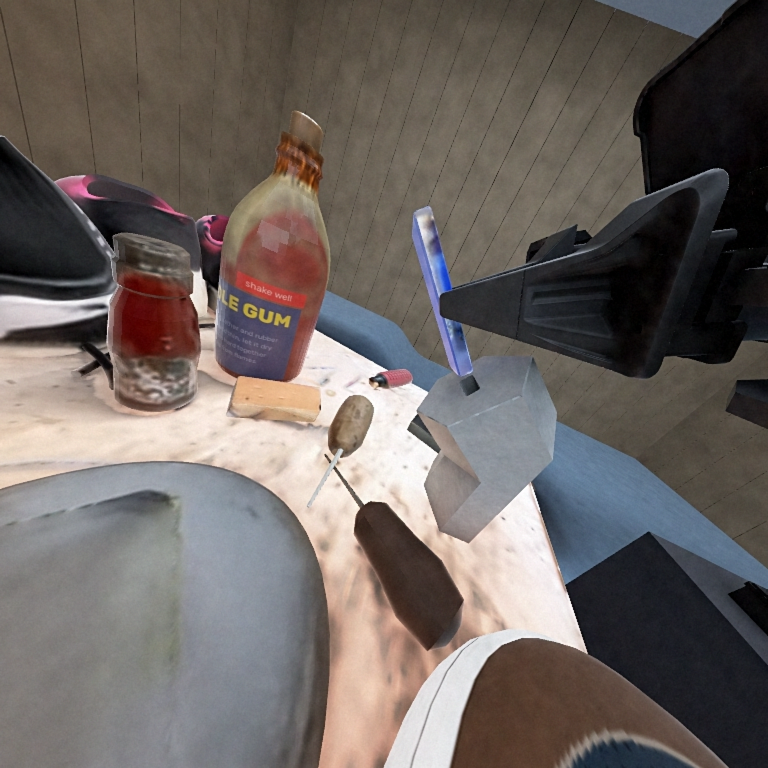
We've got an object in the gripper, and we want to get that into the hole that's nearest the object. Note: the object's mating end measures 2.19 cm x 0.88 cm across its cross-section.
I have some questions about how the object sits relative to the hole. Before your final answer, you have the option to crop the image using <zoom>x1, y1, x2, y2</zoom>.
<zoom>330, 220, 530, 420</zoom>
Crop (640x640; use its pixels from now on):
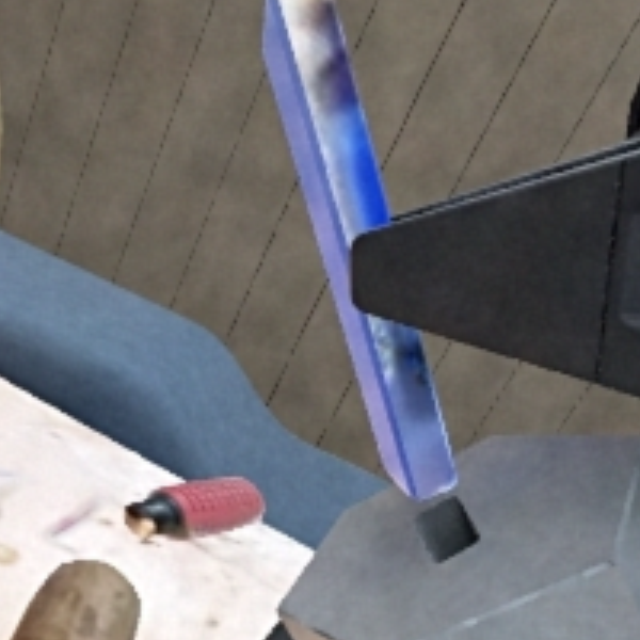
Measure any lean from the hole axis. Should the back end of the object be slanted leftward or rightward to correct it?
It should be slanted leftward.
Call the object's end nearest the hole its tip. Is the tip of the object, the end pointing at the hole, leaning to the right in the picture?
No
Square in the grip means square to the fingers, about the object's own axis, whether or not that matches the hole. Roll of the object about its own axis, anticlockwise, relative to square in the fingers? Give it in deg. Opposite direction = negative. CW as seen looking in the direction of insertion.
10
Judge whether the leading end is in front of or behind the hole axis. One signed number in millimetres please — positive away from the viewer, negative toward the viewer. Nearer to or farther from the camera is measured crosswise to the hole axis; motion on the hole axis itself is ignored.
4.5
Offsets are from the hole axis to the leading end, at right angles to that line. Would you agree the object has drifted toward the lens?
No
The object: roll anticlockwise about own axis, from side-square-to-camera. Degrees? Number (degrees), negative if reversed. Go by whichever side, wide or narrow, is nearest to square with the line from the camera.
12
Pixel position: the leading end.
(421, 481)
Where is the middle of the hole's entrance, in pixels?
(444, 528)
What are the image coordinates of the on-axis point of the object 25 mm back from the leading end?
(385, 352)
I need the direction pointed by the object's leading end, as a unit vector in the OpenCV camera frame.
[0.36, 0.88, 0.32]
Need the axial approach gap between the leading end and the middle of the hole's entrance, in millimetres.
8.5
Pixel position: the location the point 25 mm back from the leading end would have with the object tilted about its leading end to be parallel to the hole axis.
(358, 365)
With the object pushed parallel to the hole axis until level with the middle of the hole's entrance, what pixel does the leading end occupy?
(441, 518)
